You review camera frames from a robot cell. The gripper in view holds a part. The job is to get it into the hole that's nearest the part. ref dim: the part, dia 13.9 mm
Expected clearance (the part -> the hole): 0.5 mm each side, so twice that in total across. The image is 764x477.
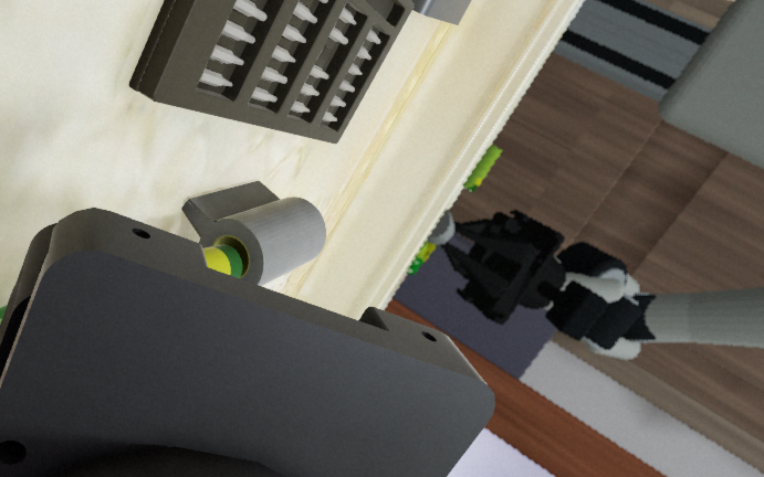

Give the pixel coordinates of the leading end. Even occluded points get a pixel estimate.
(225, 264)
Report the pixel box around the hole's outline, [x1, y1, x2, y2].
[211, 236, 248, 279]
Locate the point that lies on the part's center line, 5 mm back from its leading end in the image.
(216, 267)
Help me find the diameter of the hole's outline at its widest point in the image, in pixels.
44 px
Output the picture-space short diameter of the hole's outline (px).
36 px
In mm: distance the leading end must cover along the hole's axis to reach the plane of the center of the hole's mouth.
6.5 mm
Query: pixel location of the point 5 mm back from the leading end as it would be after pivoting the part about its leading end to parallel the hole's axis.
(217, 268)
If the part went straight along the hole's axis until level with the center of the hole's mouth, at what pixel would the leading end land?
(235, 260)
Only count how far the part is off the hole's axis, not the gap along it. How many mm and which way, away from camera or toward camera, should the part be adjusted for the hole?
1.8 mm away from the camera.
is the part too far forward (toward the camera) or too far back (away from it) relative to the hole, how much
too far forward, 1.8 mm
